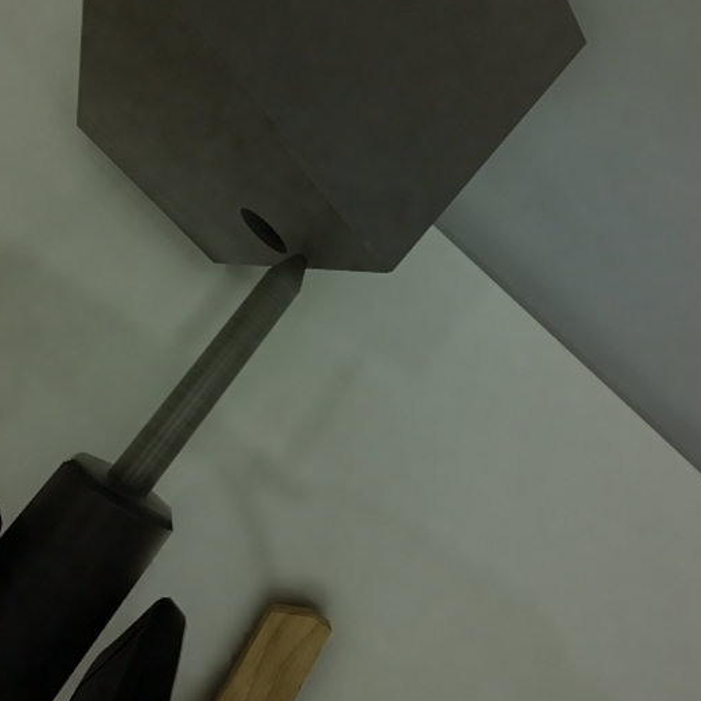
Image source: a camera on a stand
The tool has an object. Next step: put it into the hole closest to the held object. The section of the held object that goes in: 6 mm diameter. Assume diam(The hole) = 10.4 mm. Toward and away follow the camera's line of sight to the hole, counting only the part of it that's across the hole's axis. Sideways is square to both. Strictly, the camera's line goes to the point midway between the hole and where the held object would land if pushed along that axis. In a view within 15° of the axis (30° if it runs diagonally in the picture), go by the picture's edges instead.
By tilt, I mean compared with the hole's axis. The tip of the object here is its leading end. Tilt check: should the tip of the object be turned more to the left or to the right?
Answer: right
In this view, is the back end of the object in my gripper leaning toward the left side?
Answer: No
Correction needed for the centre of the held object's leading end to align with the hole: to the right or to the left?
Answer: Left
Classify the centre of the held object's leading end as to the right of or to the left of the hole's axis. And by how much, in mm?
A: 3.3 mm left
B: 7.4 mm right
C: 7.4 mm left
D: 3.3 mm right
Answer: B
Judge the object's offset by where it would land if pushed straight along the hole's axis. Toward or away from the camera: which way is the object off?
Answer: Toward the camera
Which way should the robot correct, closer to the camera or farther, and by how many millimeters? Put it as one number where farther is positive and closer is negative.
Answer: +6.9 mm
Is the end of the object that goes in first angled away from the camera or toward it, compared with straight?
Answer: away
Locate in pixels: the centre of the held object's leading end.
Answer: (302, 256)
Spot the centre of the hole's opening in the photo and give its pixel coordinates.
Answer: (263, 231)
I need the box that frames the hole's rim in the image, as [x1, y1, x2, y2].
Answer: [240, 208, 286, 253]
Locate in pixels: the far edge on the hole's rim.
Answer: (258, 238)
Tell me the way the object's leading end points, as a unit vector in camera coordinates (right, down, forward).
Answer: [0.54, -0.77, 0.35]
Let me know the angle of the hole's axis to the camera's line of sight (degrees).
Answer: 74°
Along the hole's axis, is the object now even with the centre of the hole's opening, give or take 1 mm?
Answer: Yes
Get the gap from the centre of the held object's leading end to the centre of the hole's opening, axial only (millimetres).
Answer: 0.4 mm
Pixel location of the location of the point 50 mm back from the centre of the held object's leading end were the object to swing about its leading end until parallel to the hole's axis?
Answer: (44, 530)
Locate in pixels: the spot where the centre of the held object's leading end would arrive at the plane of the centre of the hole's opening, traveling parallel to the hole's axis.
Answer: (304, 254)
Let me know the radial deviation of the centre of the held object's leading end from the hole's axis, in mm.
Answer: 10.1 mm
